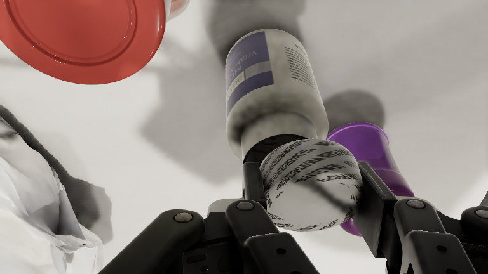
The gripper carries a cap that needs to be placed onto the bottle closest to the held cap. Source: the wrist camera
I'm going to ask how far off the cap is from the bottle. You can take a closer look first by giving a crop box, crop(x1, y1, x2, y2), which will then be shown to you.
crop(200, 40, 430, 270)
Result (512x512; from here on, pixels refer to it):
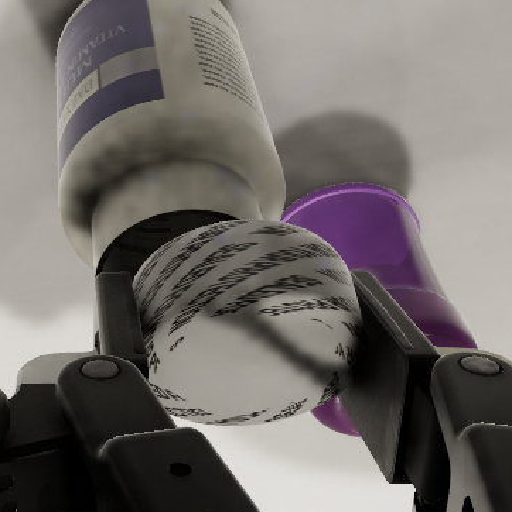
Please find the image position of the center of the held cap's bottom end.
[236, 291]
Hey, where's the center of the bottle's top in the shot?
[184, 277]
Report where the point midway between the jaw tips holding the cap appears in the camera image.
[228, 315]
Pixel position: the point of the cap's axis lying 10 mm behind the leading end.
[244, 336]
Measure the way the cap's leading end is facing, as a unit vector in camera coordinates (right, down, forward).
[-0.03, -0.72, 0.69]
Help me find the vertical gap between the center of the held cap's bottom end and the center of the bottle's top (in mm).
6.5 mm
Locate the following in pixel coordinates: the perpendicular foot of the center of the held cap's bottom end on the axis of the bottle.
[188, 302]
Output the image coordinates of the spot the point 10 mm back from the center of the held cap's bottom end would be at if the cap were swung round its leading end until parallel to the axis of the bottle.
[246, 332]
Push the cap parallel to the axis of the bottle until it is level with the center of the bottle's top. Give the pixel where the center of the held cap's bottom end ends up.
[231, 266]
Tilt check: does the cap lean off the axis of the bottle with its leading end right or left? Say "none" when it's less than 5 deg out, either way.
none
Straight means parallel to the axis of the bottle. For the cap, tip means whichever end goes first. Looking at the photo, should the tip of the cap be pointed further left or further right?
It should be pointed further left.
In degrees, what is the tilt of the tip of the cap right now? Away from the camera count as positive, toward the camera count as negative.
-6°
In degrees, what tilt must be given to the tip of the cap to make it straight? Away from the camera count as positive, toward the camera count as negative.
+6°
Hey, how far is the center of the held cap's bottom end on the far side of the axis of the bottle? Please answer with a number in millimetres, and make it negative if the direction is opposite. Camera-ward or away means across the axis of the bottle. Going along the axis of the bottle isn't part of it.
-0.6
